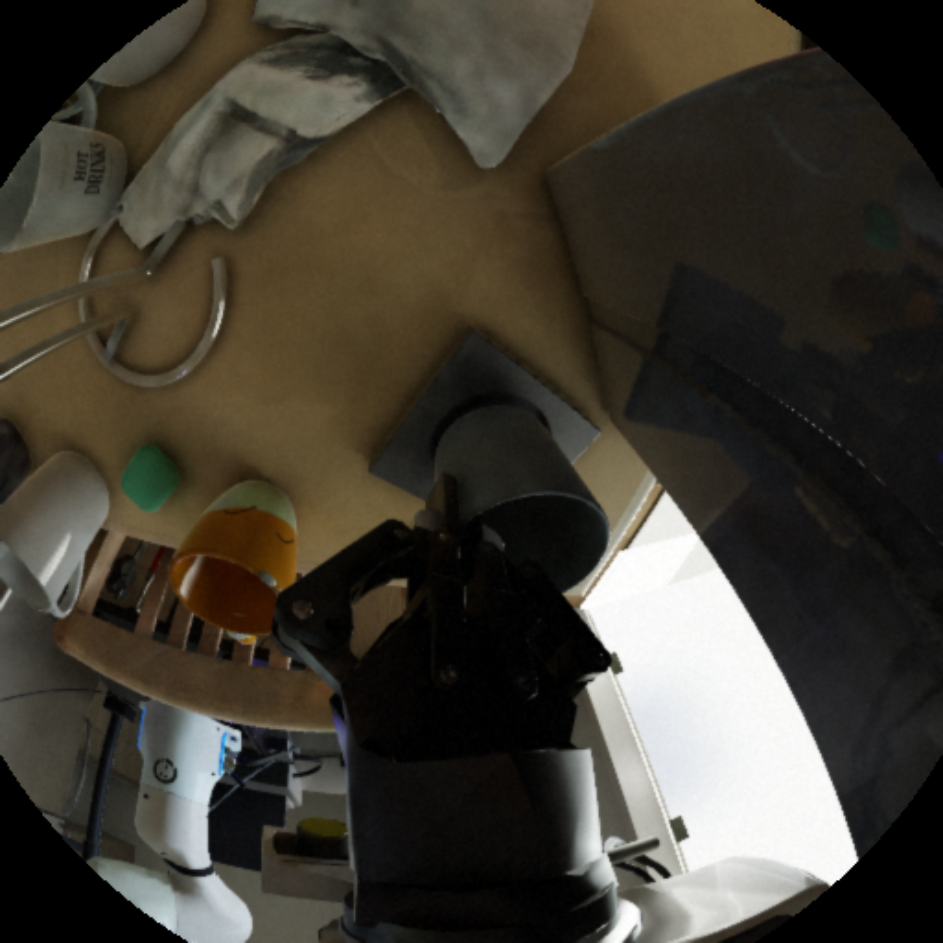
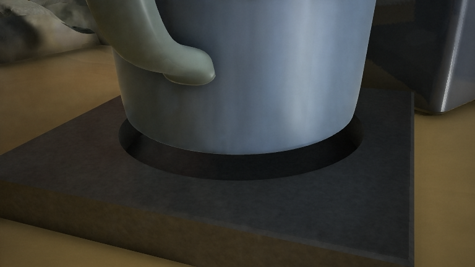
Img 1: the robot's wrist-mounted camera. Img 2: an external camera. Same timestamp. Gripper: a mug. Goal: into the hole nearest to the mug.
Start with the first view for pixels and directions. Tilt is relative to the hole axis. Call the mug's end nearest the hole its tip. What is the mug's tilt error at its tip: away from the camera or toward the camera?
The tip is off by 3° toward the camera.

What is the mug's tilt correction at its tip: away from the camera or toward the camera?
The tip needs 3° away from the camera.
